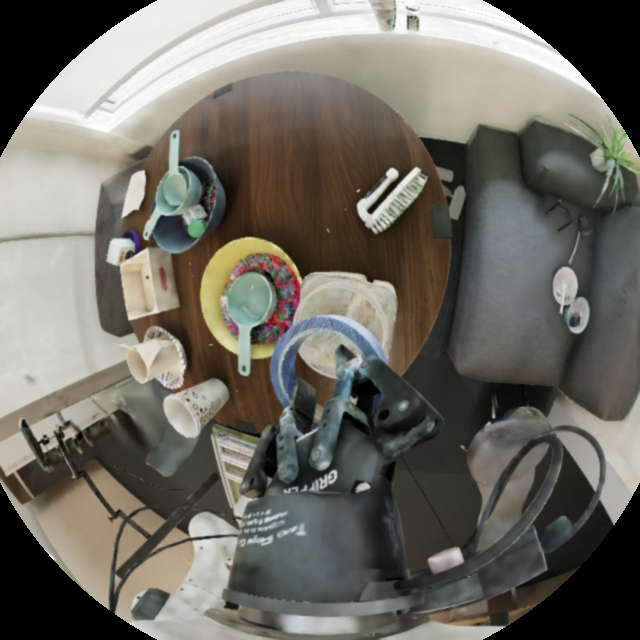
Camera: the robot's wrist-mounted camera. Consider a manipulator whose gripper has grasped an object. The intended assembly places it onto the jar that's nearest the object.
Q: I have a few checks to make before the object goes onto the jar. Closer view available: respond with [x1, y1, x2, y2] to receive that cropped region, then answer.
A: [270, 230, 500, 460]
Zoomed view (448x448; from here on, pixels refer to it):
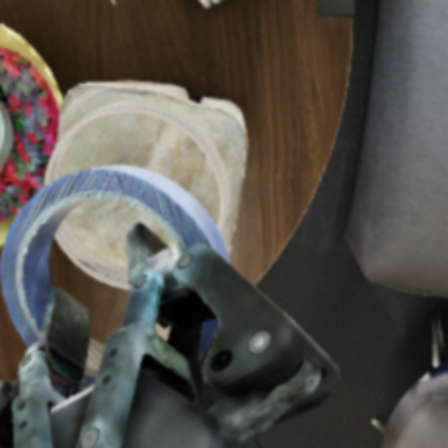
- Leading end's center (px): [122, 273]
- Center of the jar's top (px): [130, 203]
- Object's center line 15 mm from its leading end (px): [110, 283]
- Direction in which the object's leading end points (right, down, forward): [0.37, -0.08, 0.92]
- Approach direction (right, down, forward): [0.28, -0.20, 0.94]
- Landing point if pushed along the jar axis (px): [128, 263]
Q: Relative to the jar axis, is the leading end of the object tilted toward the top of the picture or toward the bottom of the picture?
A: Down
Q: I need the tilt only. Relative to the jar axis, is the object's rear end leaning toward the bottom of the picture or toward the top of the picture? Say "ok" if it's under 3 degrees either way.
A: Up
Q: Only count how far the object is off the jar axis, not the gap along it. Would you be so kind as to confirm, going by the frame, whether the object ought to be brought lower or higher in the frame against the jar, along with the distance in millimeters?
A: Higher, 29.7 mm
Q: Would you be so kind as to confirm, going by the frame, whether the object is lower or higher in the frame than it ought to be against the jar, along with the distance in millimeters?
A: Lower, 29.7 mm
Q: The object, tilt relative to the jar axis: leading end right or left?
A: Right
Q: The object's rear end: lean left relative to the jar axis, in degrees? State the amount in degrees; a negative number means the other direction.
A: 6
